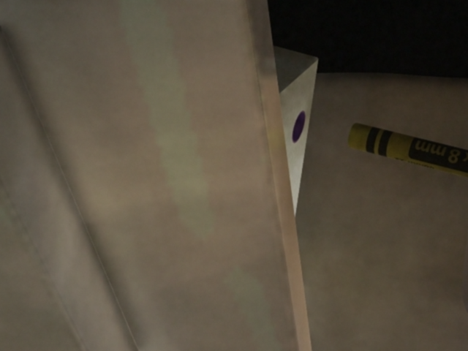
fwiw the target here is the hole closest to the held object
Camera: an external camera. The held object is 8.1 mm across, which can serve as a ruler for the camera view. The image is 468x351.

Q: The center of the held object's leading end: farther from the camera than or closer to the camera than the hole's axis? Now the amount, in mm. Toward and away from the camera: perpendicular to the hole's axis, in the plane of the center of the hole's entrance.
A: Farther, 1.8 mm
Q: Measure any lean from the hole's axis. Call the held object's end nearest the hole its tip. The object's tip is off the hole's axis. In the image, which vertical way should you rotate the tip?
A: Up
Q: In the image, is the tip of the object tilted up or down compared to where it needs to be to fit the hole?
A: down
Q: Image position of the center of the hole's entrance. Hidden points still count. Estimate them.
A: (298, 126)
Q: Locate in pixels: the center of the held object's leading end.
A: (352, 134)
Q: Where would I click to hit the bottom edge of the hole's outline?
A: (294, 141)
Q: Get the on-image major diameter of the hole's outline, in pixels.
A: 31 px
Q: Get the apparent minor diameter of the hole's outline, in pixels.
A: 9 px
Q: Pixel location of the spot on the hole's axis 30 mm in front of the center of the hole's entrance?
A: (388, 153)
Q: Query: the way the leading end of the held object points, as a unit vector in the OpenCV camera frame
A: [-0.89, -0.25, 0.38]
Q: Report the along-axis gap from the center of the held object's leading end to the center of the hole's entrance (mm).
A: 16.9 mm
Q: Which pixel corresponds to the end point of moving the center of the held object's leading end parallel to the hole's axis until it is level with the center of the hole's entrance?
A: (302, 120)
